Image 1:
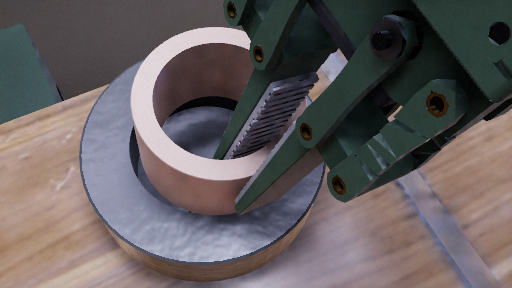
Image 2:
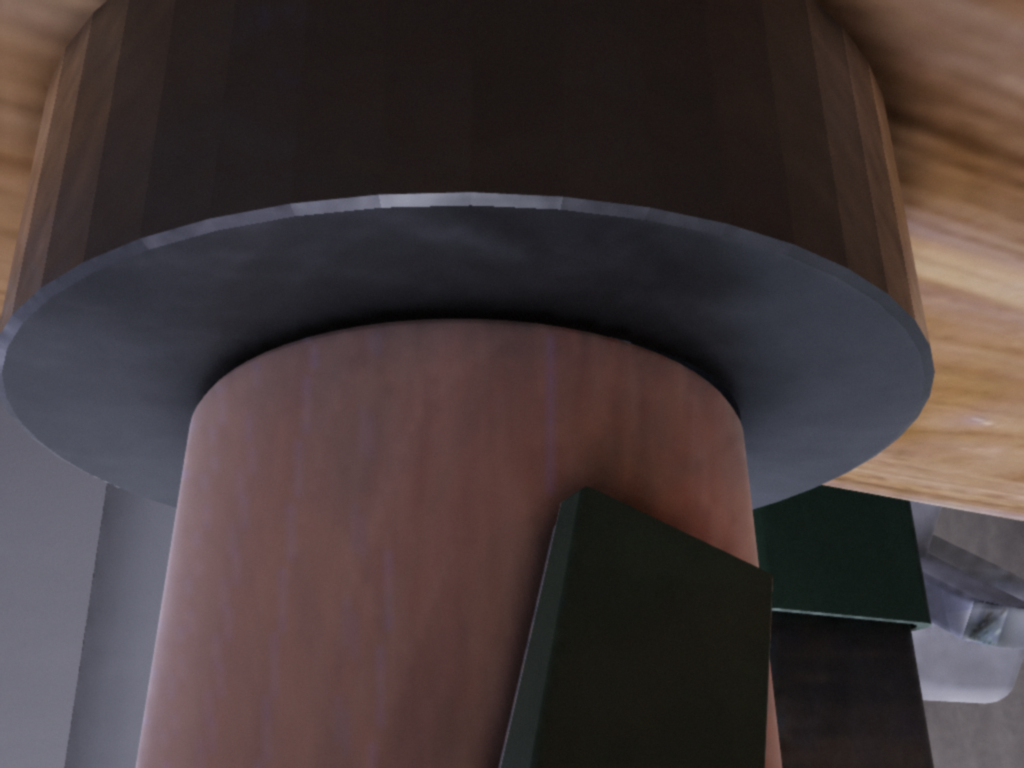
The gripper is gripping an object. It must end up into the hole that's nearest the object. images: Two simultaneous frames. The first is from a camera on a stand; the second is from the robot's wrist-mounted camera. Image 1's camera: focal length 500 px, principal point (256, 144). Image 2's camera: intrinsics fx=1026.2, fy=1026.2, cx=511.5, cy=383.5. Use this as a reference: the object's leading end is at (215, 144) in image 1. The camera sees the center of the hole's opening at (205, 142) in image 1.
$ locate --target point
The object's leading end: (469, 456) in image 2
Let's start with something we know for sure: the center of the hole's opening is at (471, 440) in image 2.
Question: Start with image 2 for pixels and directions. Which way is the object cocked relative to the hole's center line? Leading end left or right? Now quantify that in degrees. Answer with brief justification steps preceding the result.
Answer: Leading end at (469, 456)
30 mm back along its center line: (465, 662)
If it were straight, that would be at (468, 665)
The difference has a component of 2.9 px left
At about 7.45 px/mm, that's 2.9 / 7.45 = 0.4 mm
Its back end leans asin(0.4 / 30) = 1° that way, so its leading end points right
So: right, 1°
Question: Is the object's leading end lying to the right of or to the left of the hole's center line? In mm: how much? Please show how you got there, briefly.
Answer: Leading end at (469, 456), hole at (471, 440)
Gap along the axis ≈ 4.9 mm
Pushed straight in, it lands at (469, 424)
Its miss has a component of 1.7 px left
Scale that way ≈ 6.59 px/mm
Offset = 1.7 / 6.59 = 0.3 mm
So: left, 0.3 mm
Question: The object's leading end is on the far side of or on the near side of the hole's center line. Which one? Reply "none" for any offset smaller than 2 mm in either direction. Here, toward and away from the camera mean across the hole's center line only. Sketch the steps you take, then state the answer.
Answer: Image 2: leading end at (469, 456), hole at (471, 440)
Image 1: leading end at (215, 144), hole at (205, 142)
Let g be the gap along the axis, d the offset away from image 2's camera, and s the offset to the right in image 2
s ≈ -0.3 mm
In image 2 it looks 2.2 mm out along the axis: 0.94 g + 0.34 d = 2.2
In image 1 it looks 5.2 mm across the axis (right is positive): -0.73 d - 0.68 s = 5.2
Solving: g = 4.8 mm, d = -6.8 mm
So: near side
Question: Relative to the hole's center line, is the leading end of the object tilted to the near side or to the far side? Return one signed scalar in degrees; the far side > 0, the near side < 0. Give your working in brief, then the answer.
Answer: If it were straight, the object would be seen about 71° from end-on
It's seen about 67° from end-on
Its back end leans 71 - 67 = 4° to the near side, so its leading end points to the far side
So: +4
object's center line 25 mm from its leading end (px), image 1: (217, 123)
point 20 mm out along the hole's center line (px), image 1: (203, 124)
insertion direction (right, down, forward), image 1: [-0.05, 0.45, 0.89]
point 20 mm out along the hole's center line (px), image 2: (470, 568)
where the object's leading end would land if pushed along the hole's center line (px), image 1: (215, 148)
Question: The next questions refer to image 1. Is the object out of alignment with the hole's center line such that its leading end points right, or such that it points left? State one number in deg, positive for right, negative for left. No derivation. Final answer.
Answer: -4
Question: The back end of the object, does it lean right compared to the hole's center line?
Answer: yes
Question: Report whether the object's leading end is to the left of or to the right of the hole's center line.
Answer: right
